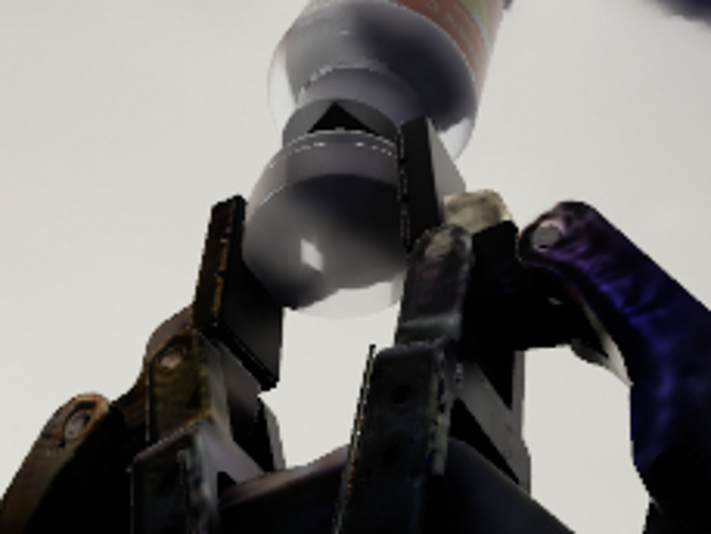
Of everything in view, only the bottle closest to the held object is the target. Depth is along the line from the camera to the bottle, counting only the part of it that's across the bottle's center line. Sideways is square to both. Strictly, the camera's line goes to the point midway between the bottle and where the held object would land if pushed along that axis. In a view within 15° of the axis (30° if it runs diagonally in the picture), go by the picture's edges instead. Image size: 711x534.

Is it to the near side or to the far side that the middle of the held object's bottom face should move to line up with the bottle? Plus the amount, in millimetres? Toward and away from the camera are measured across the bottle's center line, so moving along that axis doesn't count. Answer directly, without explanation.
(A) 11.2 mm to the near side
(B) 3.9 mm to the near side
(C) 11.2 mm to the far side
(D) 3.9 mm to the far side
D
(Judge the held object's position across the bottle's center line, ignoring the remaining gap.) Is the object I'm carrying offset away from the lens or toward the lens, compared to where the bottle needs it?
It's offset toward the lens.
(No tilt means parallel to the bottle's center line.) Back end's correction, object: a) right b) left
b
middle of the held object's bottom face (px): (340, 198)
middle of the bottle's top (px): (345, 155)
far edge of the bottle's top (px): (325, 202)
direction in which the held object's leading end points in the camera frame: [-0.08, -0.54, 0.83]
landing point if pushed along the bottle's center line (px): (362, 148)
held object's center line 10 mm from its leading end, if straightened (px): (327, 227)
